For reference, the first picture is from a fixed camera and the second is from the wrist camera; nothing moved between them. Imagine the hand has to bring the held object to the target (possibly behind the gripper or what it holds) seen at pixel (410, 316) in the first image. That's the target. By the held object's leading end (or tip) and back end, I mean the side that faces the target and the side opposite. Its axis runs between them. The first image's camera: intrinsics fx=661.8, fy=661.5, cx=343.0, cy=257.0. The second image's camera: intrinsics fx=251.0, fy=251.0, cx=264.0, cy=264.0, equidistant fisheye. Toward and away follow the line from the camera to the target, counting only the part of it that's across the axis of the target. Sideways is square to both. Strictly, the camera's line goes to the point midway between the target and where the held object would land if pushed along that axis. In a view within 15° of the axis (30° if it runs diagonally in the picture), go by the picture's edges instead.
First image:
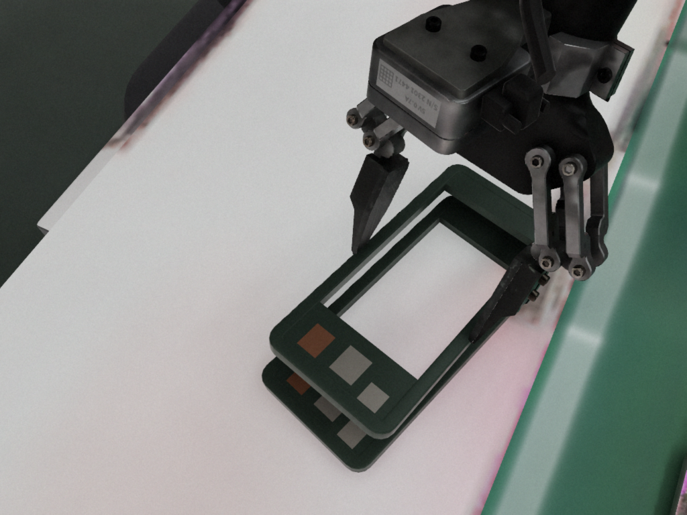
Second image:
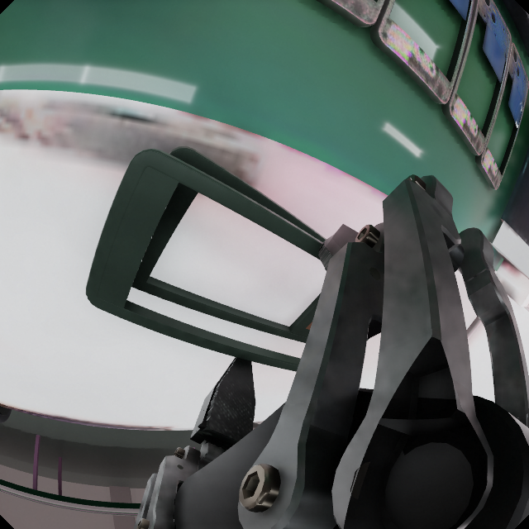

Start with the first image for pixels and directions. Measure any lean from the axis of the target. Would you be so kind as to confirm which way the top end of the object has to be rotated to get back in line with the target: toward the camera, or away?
Toward

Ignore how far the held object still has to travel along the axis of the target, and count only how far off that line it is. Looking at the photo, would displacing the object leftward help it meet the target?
Yes

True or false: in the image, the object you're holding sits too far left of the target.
False

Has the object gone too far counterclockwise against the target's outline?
Yes

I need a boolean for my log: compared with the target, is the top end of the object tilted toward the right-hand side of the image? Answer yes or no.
yes

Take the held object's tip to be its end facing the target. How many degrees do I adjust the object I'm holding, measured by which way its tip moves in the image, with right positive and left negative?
6.8°

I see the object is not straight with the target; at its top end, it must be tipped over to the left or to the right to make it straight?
It must be tipped to the left.

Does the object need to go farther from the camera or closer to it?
Closer to the camera, by 8.8 mm.

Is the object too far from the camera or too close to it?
Too far from the camera, by 8.8 mm.
